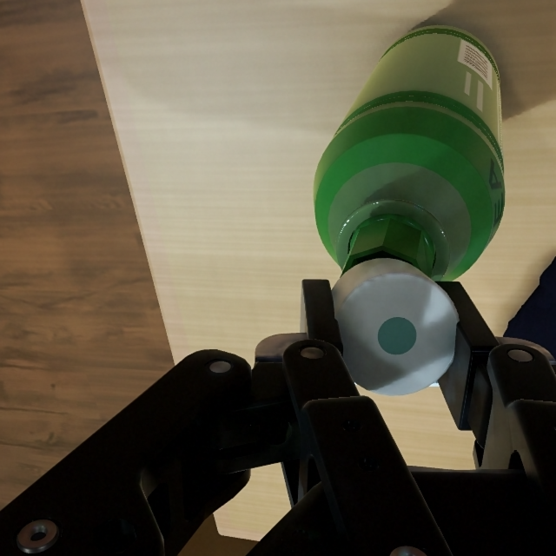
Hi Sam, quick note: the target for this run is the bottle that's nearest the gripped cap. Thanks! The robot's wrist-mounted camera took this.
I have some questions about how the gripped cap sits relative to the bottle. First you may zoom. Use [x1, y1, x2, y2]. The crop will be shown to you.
[280, 220, 470, 410]
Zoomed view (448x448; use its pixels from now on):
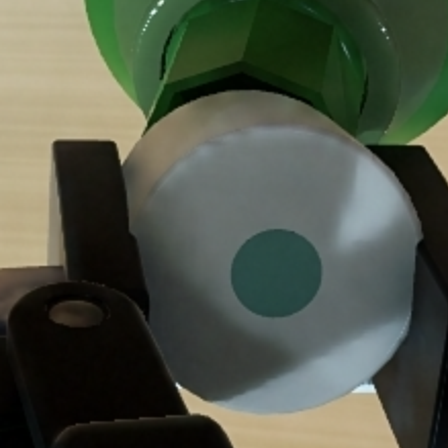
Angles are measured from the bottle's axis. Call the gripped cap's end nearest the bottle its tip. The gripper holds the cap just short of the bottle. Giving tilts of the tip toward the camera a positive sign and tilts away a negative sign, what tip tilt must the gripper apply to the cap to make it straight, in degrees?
+23°
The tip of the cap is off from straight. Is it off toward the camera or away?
away
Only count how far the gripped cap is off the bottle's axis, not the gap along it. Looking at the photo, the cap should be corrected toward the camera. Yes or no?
Yes
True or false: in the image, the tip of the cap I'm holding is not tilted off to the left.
False
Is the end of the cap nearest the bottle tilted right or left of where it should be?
left
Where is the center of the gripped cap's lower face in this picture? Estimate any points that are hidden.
[240, 221]
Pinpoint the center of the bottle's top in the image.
[241, 155]
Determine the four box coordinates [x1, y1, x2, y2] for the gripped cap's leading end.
[106, 88, 374, 349]
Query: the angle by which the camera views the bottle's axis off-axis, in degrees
32°
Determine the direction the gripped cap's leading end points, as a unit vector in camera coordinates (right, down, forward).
[-0.01, -0.19, 0.98]
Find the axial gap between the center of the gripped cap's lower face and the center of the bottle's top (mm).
9.8 mm
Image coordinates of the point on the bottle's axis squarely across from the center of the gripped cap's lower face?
[229, 200]
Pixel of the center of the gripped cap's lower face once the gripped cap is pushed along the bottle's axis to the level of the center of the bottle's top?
[251, 175]
